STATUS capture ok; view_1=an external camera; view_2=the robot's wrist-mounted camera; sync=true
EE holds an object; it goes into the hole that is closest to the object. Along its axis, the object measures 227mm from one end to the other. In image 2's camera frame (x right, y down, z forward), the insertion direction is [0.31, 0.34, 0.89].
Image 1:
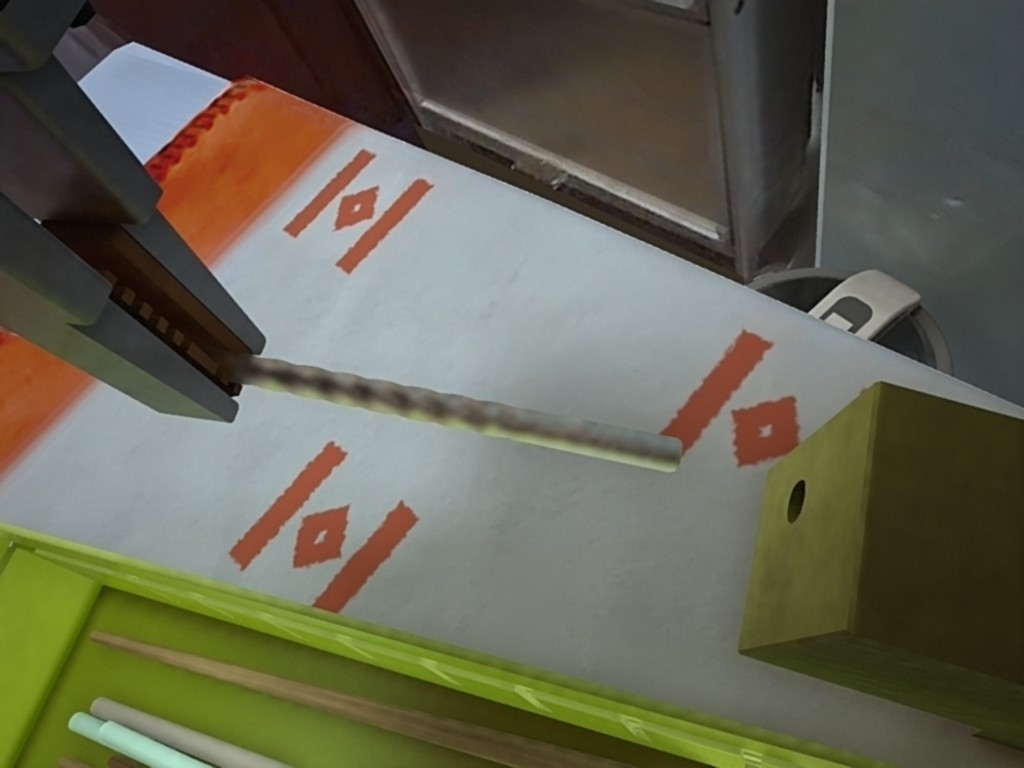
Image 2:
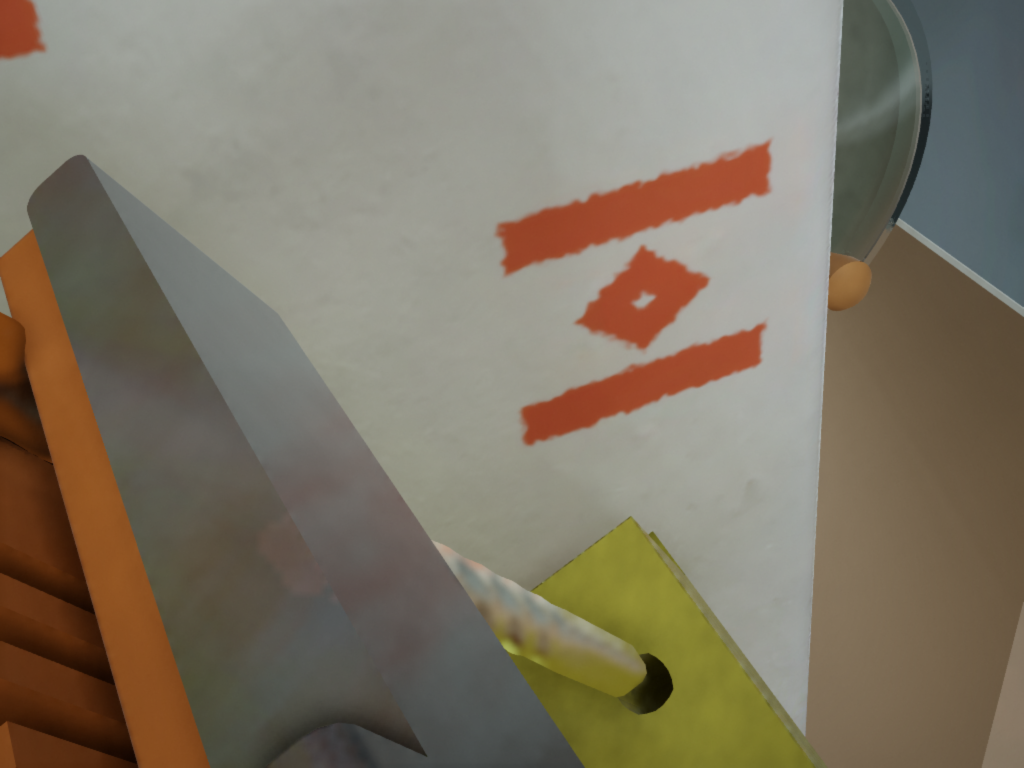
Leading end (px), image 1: [679, 456]
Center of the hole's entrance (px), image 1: [796, 501]
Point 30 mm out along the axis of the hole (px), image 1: [619, 450]
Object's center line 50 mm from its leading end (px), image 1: [390, 397]
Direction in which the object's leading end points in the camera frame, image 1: [0.97, 0.19, -0.12]
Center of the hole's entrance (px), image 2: [643, 683]
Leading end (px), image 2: [623, 670]
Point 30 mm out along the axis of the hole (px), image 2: [583, 648]
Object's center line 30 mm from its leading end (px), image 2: [520, 621]
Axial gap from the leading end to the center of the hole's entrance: 20.3 mm
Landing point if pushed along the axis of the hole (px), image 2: [659, 691]
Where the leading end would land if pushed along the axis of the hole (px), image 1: [801, 491]
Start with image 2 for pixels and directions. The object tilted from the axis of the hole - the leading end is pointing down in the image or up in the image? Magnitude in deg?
Down, 1.2 deg
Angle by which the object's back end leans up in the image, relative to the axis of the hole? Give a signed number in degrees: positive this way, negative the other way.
1.2
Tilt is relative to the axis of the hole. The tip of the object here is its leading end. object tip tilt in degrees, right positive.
5.0
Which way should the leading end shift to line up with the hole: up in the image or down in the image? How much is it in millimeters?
Up, 1.1 mm
